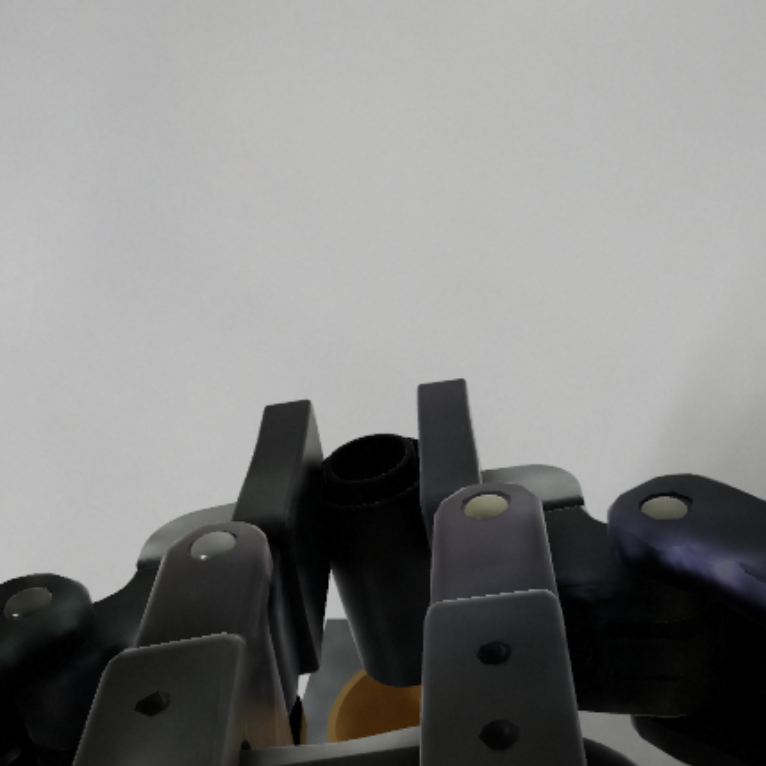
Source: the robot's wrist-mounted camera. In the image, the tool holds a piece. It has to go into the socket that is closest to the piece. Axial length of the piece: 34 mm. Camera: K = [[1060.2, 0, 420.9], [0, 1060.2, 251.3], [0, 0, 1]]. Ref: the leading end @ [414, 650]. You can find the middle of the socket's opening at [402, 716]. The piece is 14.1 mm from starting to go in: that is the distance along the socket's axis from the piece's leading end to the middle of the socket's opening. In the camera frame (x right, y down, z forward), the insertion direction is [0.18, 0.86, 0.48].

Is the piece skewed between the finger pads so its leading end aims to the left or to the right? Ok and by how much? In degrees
2° right

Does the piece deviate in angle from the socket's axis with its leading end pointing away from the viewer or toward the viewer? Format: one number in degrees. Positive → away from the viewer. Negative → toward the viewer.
-11

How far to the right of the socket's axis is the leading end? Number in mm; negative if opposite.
4.6

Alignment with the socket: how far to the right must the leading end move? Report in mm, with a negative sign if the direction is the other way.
-4.6

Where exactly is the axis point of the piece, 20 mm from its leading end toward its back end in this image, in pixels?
[388, 537]

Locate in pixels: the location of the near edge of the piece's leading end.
[425, 685]

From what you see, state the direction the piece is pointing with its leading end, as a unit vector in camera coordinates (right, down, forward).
[0.19, 0.94, 0.30]

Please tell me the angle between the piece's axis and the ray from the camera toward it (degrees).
53

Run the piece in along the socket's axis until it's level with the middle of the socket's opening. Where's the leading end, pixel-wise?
[430, 710]

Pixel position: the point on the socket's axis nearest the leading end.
[385, 656]

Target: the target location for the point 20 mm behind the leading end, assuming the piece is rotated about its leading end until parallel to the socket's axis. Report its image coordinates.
[388, 555]
